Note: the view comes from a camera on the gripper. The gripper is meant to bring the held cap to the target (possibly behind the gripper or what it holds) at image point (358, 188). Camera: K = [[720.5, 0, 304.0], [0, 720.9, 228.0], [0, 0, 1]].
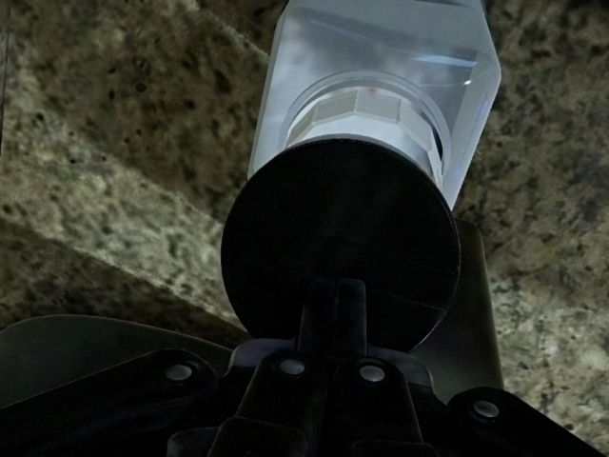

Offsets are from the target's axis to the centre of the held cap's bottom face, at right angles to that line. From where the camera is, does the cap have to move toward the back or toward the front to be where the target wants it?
back
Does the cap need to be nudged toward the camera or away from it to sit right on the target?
Away from it
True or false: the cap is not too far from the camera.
True
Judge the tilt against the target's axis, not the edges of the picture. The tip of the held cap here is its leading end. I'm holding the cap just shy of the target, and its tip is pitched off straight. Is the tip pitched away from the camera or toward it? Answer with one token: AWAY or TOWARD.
AWAY
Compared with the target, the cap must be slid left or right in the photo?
Right
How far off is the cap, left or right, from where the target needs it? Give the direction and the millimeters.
2.2 mm left
